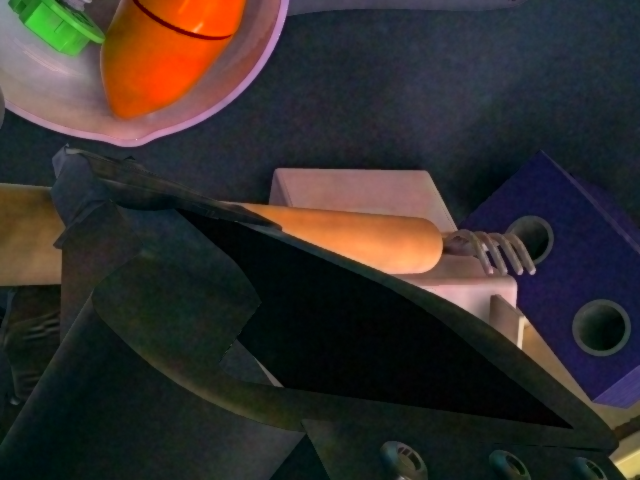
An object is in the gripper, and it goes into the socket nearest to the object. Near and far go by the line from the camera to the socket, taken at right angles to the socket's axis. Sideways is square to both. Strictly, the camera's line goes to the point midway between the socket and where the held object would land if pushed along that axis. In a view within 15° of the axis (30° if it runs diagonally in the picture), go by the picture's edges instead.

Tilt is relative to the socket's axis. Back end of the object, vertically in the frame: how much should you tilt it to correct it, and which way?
12°, up

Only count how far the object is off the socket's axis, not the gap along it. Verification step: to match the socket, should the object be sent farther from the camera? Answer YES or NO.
NO
